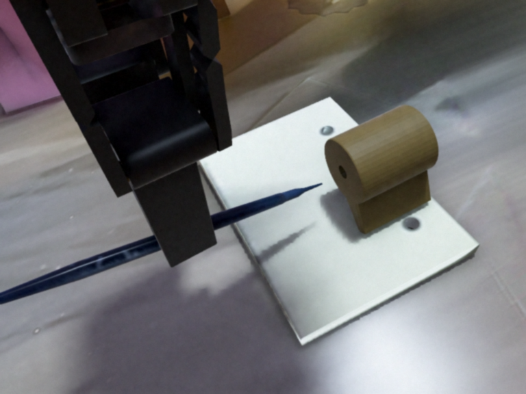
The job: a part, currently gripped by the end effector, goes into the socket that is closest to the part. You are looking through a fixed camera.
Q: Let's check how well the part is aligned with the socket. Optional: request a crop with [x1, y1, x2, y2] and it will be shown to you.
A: [270, 140, 370, 240]
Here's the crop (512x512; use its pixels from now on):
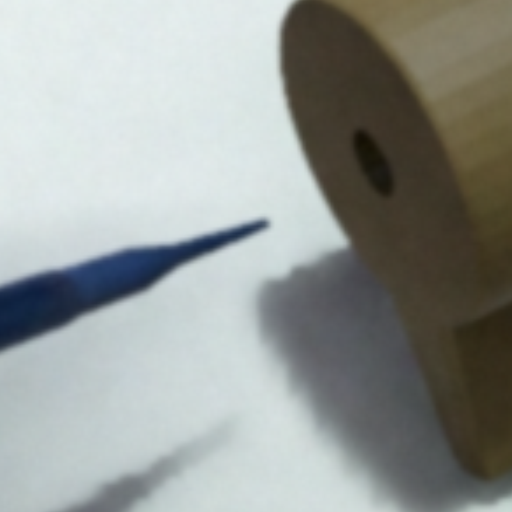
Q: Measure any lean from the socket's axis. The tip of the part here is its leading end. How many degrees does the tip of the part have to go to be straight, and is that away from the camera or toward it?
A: 17°, toward the camera
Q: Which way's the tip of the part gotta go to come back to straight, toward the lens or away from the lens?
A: Toward
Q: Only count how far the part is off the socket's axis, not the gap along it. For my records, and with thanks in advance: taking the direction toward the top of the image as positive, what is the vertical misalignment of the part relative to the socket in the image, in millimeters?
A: -1 mm
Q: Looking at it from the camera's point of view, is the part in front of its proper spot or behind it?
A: behind
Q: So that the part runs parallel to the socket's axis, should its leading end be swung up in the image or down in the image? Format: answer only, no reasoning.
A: Up
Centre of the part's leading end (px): (266, 223)
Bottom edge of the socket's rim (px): (389, 197)
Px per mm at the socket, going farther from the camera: 3.5
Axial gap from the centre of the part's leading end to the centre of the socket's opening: 11 mm
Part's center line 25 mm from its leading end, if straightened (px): (56, 325)
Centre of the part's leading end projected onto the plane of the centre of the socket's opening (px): (355, 179)
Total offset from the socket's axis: 7 mm
